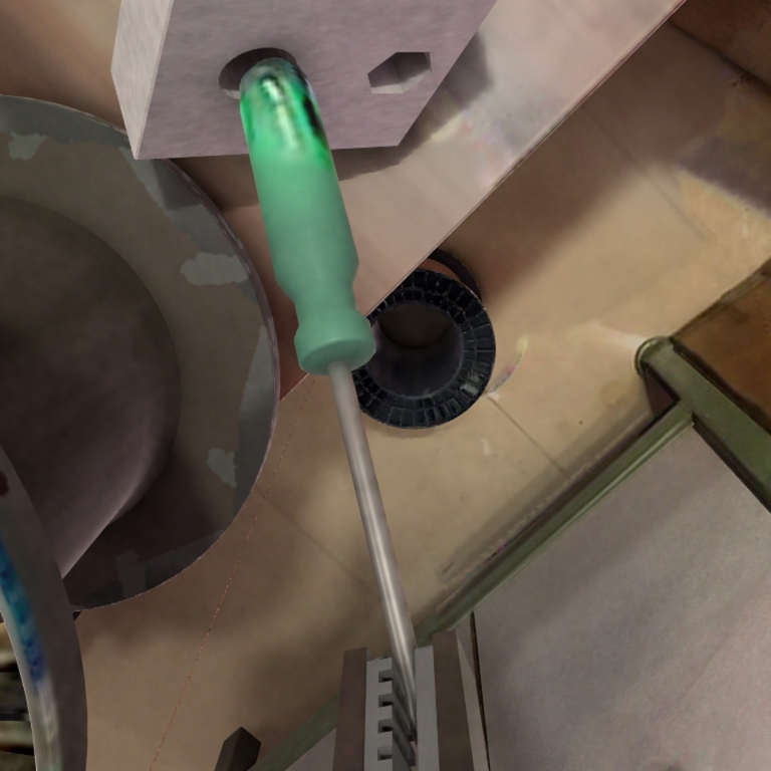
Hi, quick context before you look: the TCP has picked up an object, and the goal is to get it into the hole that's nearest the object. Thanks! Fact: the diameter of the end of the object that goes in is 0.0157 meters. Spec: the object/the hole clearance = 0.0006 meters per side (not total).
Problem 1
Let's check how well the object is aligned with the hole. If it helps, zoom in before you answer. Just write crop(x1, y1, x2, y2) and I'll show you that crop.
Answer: crop(80, 0, 470, 390)
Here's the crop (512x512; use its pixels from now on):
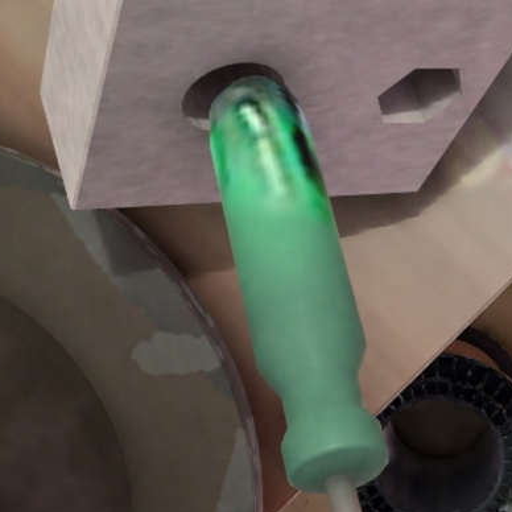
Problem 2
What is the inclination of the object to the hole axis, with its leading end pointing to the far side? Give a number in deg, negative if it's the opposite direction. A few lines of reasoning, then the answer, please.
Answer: If it were straight, the object would be seen about 56° from end-on
It's seen about 47° from end-on
Its tail end leans 56 - 47 = 9° to the near side, so its leading end points to the far side
=> 9
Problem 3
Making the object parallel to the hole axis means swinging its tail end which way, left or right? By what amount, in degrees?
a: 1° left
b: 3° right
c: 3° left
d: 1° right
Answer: b
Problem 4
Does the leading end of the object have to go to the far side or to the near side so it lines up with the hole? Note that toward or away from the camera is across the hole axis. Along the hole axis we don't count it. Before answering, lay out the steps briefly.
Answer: Leading end at (252, 100), hole at (233, 98)
Gap along the axis ≈ 3.3 mm
Pushed straight in, it lands at (246, 82)
Its miss has a component of 11.0 px to the near side
Scale that way ≈ 3.86 px/mm
Offset = 11.0 / 3.86 = 2.8 mm
=> Far side
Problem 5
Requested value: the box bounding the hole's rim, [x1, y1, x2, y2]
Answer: [181, 62, 285, 131]
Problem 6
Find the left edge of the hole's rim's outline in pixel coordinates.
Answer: (182, 113)
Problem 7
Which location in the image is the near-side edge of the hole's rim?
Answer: (223, 65)
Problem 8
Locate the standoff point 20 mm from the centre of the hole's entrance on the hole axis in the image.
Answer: (268, 207)
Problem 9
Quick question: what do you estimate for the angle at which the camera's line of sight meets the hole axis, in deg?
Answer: 56°
